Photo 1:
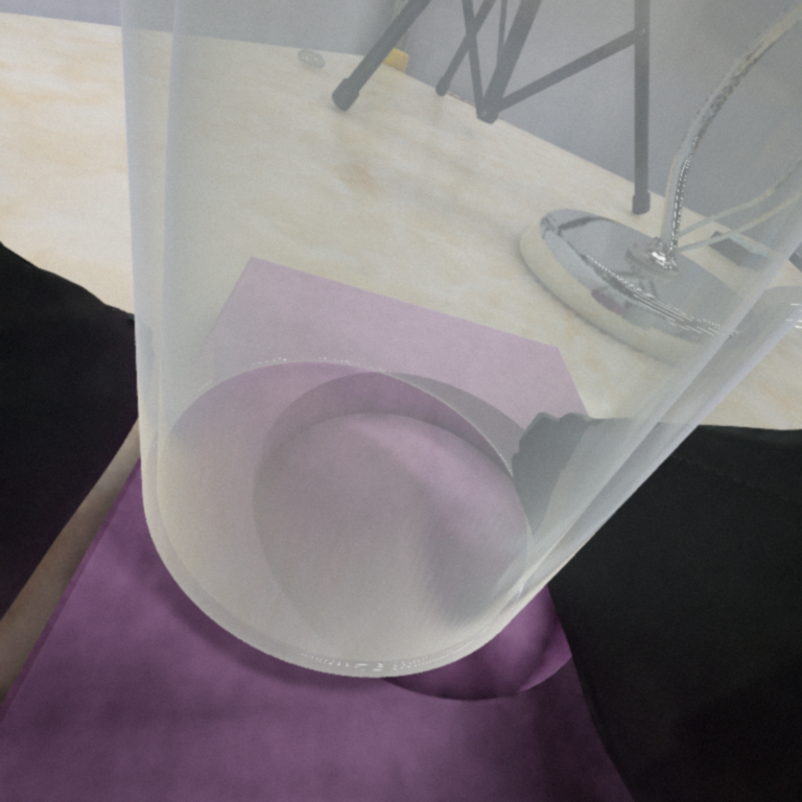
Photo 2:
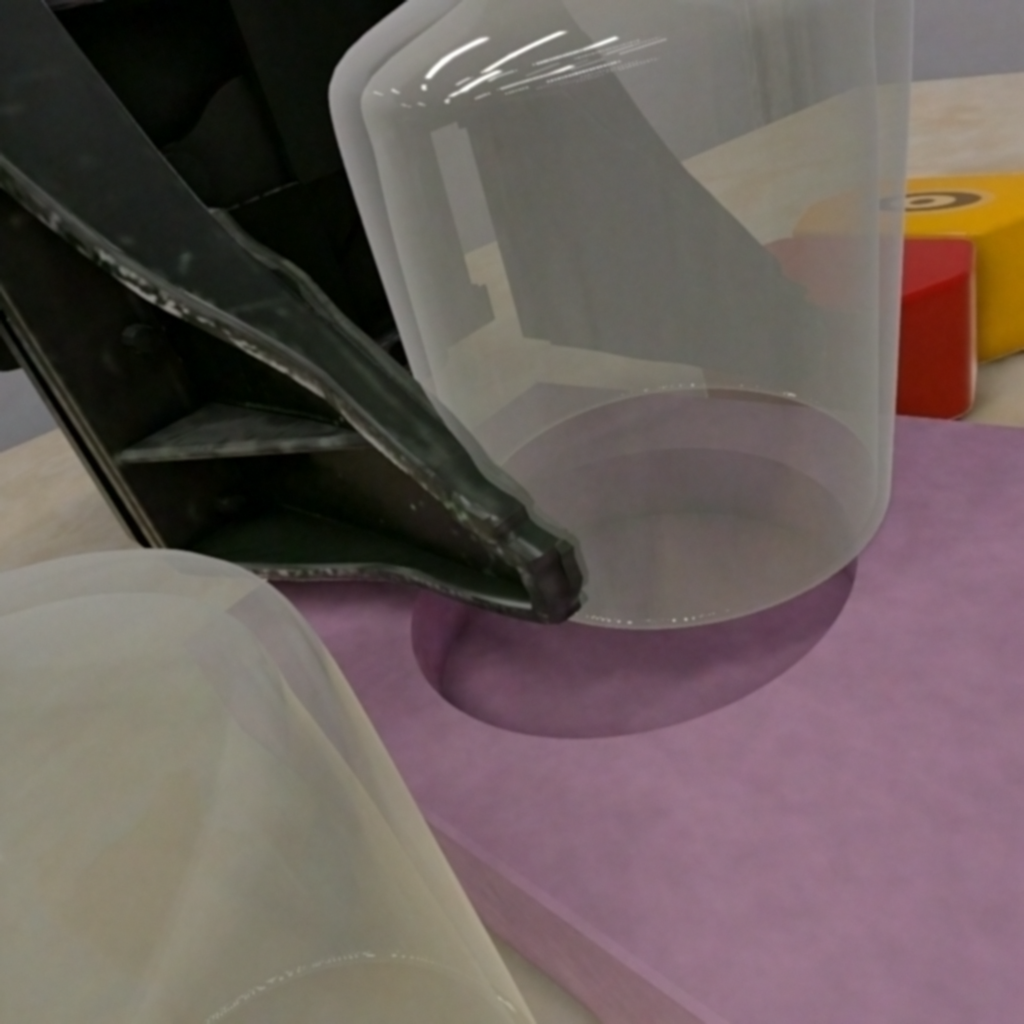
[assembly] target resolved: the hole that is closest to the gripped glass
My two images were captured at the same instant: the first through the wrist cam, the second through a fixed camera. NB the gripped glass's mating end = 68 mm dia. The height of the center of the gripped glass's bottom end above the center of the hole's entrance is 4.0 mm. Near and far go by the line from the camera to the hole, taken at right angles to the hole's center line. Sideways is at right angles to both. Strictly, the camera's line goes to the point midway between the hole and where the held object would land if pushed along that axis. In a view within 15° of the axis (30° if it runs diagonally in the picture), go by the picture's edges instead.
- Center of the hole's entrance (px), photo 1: (437, 491)
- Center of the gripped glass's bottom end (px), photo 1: (361, 469)
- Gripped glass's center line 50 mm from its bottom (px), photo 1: (472, 178)
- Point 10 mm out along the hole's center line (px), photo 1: (458, 461)
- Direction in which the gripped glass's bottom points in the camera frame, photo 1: [-0.31, 0.76, 0.57]
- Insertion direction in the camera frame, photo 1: [-0.32, 0.69, 0.65]
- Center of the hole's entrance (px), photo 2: (618, 564)
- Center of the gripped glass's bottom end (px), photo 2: (665, 485)
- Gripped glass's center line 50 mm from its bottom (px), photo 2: (621, 175)
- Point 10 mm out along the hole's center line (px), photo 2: (603, 512)
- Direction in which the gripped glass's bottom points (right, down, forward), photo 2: [0.22, 0.80, 0.56]
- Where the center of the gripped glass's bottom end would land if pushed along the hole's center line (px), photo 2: (669, 504)
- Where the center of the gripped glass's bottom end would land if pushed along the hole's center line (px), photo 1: (355, 482)

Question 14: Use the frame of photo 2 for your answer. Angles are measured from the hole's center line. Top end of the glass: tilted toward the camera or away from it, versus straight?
Toward

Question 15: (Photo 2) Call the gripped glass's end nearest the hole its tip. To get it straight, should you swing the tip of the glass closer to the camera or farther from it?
closer

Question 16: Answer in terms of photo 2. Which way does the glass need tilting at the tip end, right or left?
Right

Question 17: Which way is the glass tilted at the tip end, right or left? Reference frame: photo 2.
Left

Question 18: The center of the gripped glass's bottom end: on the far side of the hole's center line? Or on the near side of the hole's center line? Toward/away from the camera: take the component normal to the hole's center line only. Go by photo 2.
Far side

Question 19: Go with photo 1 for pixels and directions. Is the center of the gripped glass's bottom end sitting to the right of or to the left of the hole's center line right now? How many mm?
Left, 14.6 mm
